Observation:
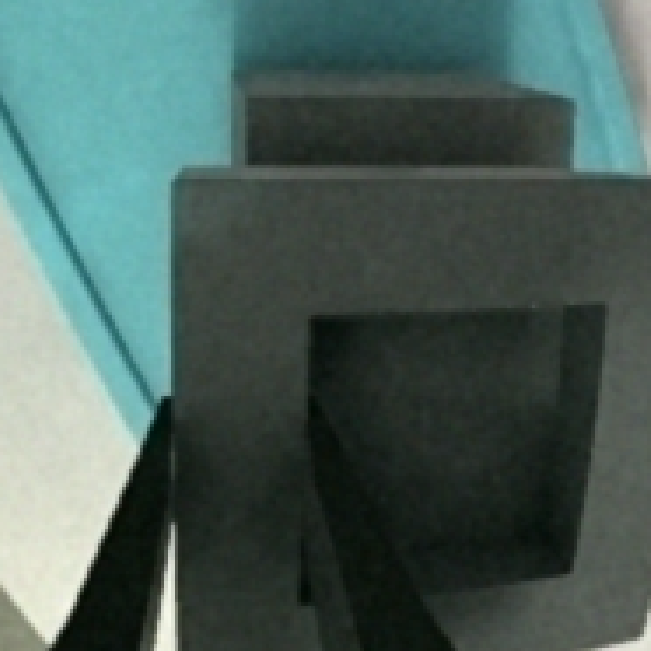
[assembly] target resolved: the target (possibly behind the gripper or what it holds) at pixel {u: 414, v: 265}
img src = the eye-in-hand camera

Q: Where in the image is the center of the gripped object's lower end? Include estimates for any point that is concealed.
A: (357, 341)
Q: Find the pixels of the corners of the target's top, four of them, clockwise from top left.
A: (244, 95), (578, 97), (543, 401), (243, 422)
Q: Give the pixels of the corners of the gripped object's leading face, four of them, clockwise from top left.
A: (181, 165), (525, 166), (504, 486), (183, 504)
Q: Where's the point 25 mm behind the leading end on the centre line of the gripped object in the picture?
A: (380, 368)
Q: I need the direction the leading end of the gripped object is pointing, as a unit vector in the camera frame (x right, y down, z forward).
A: [-0.02, -0.03, 1.00]
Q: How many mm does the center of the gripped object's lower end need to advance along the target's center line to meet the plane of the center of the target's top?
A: 10.9 mm
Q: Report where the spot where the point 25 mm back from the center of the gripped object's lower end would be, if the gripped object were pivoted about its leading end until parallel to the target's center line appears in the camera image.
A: (379, 386)
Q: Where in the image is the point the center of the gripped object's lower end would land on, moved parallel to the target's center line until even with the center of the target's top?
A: (349, 325)
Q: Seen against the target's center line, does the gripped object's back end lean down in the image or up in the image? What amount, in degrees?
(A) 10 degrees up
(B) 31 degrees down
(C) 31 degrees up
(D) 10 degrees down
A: A
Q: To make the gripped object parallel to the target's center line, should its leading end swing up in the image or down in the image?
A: up
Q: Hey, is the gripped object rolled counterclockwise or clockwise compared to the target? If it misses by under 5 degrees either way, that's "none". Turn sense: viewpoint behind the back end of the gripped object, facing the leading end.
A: none
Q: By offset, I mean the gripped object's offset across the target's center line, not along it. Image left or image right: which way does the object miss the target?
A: Image left
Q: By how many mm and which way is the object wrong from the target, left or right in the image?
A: 16.7 mm left
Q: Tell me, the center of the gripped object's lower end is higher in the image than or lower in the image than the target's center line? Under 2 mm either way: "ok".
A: lower
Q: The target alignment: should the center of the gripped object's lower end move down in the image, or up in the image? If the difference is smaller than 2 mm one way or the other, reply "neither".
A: up
